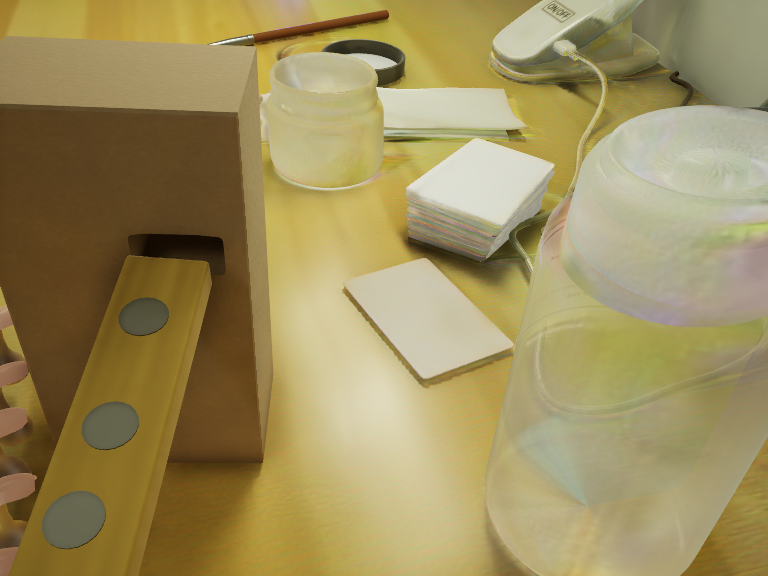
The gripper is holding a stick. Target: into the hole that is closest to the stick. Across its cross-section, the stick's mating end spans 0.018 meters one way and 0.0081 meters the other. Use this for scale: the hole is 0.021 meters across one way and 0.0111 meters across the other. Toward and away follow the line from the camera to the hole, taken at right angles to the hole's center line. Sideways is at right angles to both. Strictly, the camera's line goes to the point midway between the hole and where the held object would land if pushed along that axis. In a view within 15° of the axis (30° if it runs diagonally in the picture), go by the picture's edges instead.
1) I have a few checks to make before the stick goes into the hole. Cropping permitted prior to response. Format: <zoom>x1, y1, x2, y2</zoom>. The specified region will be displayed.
<zoom>0, 160, 370, 530</zoom>
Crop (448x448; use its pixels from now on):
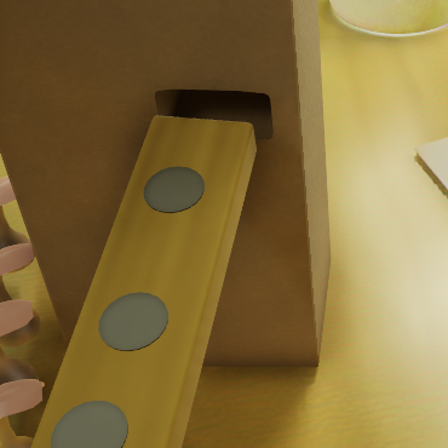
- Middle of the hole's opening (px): (215, 114)
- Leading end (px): (206, 131)
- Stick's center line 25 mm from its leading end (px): (171, 243)
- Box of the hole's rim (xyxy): [153, 88, 274, 139]
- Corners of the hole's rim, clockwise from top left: (153, 88), (269, 91), (274, 139), (162, 136)
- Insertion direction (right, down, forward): [-0.04, -0.62, 0.78]
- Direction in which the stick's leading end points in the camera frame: [0.03, -0.75, 0.66]
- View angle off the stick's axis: 50°
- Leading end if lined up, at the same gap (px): (209, 133)
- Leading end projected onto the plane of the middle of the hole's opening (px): (212, 112)
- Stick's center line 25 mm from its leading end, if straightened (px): (176, 225)
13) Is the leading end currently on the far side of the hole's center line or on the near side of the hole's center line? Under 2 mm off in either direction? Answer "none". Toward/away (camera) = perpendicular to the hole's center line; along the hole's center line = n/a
none
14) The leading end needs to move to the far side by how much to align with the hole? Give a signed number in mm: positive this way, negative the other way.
0.3
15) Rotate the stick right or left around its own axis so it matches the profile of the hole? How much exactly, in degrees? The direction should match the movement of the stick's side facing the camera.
1° left
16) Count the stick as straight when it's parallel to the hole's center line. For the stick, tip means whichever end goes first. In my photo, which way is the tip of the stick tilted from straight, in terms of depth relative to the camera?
Toward the camera
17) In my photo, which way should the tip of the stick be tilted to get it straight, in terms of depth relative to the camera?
Away from the camera
